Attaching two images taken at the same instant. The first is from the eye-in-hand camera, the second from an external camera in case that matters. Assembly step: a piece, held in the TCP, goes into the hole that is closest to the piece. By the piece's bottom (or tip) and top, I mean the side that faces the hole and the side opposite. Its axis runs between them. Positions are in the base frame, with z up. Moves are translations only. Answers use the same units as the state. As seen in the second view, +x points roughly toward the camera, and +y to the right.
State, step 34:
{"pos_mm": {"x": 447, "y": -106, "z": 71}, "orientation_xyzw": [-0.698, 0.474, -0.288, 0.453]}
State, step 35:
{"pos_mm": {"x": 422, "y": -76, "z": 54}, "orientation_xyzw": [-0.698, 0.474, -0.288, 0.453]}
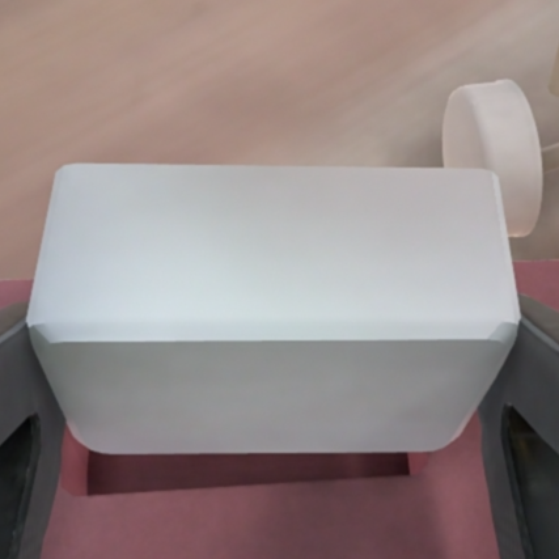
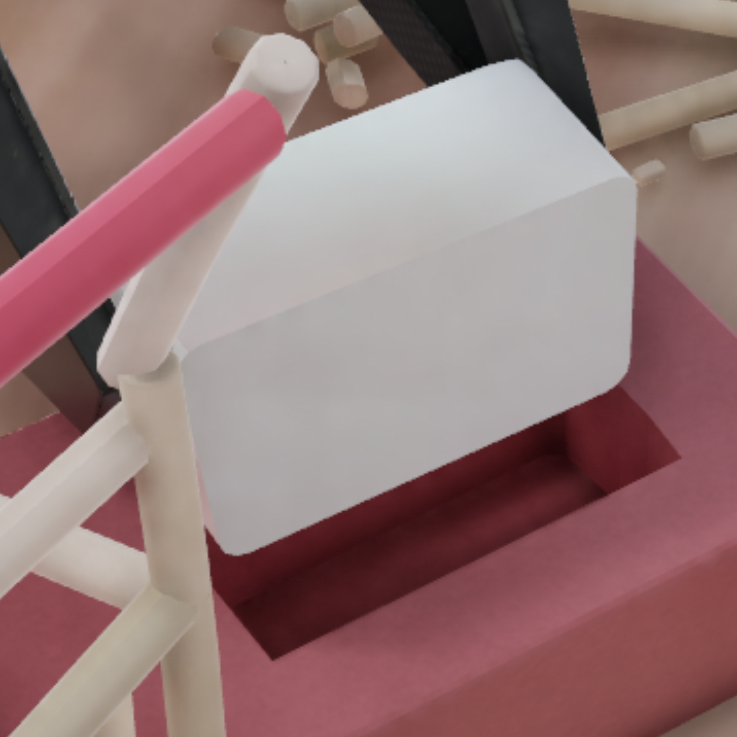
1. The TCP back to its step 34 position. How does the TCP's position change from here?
{"x": 25, "y": -30, "z": 17}
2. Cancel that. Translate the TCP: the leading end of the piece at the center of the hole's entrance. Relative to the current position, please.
{"x": 0, "y": 5, "z": -13}
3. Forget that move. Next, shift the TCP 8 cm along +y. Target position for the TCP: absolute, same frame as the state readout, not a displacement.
{"x": 422, "y": 4, "z": 54}
